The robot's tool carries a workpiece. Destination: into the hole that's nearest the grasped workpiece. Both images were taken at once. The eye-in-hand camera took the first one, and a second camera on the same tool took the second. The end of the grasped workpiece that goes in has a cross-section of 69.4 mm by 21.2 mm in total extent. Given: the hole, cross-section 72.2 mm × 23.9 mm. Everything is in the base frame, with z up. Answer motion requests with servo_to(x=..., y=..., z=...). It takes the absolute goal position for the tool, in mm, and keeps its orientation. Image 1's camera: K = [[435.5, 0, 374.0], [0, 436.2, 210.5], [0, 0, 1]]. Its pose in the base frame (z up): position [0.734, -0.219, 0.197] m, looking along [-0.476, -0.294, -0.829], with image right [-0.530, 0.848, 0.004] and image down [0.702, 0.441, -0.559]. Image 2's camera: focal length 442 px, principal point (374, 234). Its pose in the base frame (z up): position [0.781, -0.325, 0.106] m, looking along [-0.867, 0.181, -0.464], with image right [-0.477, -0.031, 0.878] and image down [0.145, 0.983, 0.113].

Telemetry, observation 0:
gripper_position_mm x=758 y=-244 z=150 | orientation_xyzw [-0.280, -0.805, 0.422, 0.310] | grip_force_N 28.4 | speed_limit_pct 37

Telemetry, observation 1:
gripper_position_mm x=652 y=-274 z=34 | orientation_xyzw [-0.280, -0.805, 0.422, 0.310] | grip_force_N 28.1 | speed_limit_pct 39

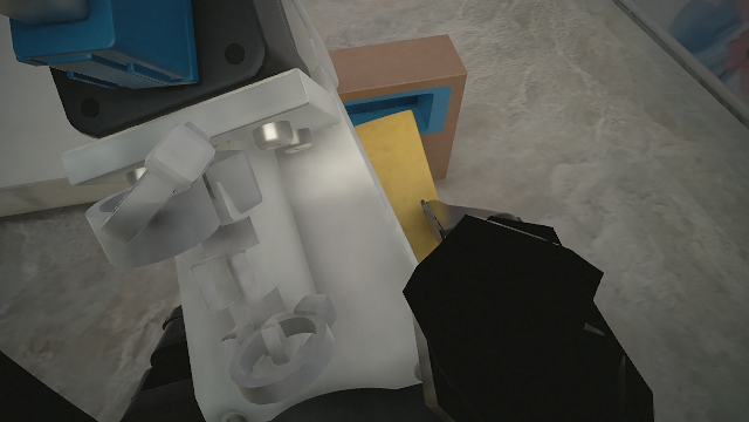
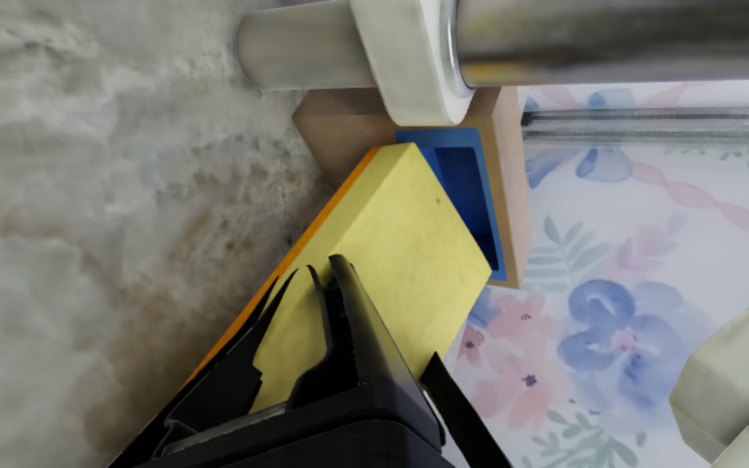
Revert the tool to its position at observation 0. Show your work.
Now at x=652 y=-274 z=34
Move by x=106 y=30 z=116
x: 652 + 106 = 758
y: -274 + 30 = -244
z: 34 + 116 = 150
=> servo_to(x=758, y=-244, z=150)
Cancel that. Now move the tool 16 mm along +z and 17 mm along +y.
servo_to(x=652, y=-257, z=50)
